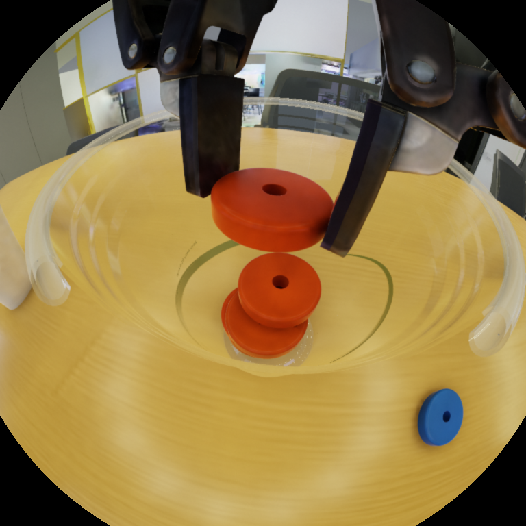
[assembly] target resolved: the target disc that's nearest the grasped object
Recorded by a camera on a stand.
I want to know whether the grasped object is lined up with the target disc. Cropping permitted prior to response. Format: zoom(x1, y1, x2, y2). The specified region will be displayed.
zoom(200, 150, 390, 340)
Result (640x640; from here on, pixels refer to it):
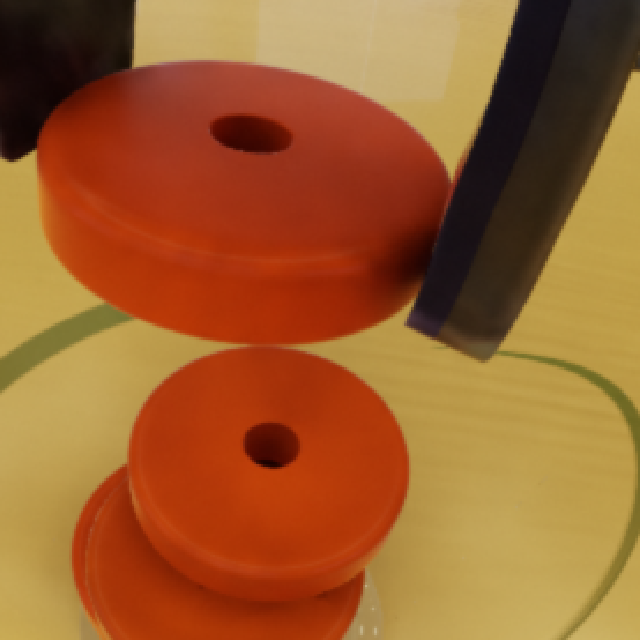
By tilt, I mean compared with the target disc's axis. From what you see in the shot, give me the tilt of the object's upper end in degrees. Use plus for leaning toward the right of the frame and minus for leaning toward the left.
4°
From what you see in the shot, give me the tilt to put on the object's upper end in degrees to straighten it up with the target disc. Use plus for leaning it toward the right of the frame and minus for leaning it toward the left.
-4°
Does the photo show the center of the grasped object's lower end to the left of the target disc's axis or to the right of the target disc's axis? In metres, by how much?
0.0062 m left
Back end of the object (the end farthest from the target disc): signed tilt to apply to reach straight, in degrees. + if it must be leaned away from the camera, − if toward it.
-2°
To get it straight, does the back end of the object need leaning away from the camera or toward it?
Toward the camera
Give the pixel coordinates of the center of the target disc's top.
[271, 443]
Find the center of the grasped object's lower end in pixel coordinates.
[239, 216]
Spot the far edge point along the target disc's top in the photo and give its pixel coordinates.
[280, 341]
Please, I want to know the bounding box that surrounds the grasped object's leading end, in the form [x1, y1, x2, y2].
[41, 127, 429, 356]
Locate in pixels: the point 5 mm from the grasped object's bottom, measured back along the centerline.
[245, 172]
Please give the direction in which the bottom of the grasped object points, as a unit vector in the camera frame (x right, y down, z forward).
[-0.10, 0.67, 0.73]
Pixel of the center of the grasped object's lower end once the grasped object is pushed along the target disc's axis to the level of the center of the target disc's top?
[225, 433]
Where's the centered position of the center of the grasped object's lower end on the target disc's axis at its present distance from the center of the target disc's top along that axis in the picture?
[303, 228]
